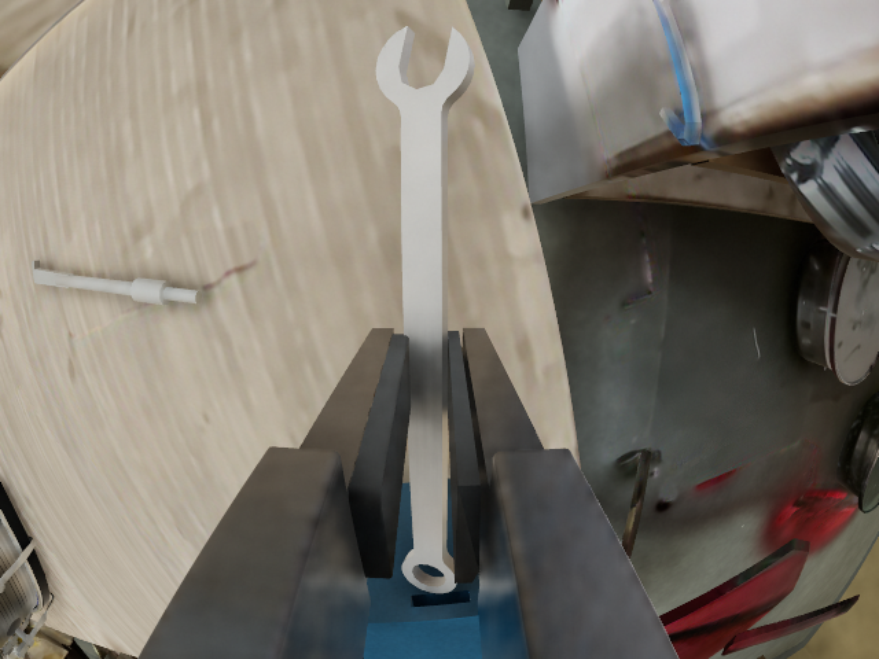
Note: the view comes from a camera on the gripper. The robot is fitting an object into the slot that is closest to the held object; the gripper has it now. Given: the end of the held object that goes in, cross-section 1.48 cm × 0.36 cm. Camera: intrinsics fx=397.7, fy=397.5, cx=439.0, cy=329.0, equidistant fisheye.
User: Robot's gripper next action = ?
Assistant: Tilt the object's tail end 5.2° left and 3.6° to the far side, pivoting on its leading end. Twist it 20.7° counterclockwise, as seen from its tail end. Shift the object 2 mm right and 4 mm to the near side. Then guide it straight in.
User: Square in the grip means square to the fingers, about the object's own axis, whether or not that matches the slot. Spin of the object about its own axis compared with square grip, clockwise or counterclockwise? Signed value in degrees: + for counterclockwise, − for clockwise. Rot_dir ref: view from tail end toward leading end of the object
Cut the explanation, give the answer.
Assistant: -18.6
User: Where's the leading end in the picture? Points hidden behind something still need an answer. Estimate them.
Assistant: [431, 587]
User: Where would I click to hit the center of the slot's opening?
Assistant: [440, 599]
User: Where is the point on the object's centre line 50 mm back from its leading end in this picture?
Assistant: [426, 433]
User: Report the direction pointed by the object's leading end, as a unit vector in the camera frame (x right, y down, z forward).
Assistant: [0.01, 0.96, 0.27]
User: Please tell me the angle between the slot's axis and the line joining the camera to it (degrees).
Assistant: 38.8°
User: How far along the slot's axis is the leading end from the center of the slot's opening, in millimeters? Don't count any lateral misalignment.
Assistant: 1 mm
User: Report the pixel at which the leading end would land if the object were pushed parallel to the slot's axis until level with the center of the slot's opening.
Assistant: [432, 590]
